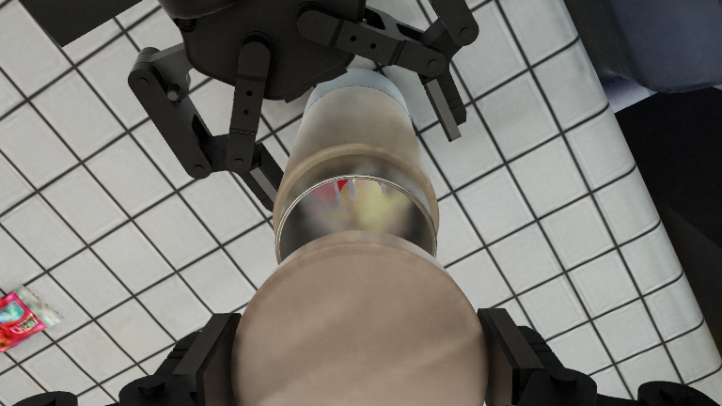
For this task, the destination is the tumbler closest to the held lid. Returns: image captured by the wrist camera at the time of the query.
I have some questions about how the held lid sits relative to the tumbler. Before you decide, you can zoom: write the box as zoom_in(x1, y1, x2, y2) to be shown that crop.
zoom_in(200, 66, 540, 406)
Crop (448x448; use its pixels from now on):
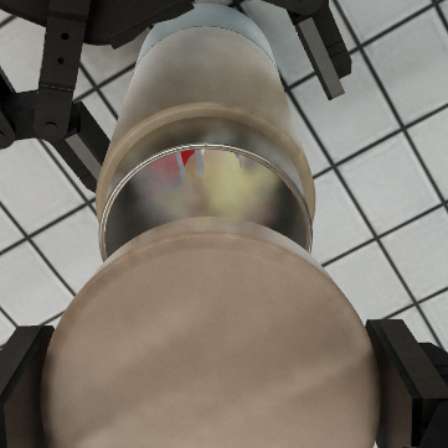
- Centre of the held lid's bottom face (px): (211, 360)
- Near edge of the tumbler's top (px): (205, 141)
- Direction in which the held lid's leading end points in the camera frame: [0.01, -0.07, 1.00]
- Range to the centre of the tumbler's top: 19.6 cm
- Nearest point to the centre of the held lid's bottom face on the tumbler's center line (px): (205, 332)
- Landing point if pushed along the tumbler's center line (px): (210, 266)
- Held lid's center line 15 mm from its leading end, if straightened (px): (211, 408)

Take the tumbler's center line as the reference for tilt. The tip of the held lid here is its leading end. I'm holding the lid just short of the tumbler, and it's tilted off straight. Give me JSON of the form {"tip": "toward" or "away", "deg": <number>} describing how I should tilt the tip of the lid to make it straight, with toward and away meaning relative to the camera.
{"tip": "toward", "deg": 20.1}

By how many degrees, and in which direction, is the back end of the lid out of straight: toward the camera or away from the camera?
20.1°, toward the camera

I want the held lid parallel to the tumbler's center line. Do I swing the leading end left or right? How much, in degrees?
0.7° left

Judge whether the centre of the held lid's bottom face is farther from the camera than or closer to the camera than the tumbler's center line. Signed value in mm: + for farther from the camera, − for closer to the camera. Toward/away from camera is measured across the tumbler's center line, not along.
7.5

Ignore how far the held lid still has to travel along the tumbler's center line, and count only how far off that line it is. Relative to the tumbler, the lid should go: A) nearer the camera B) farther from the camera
A
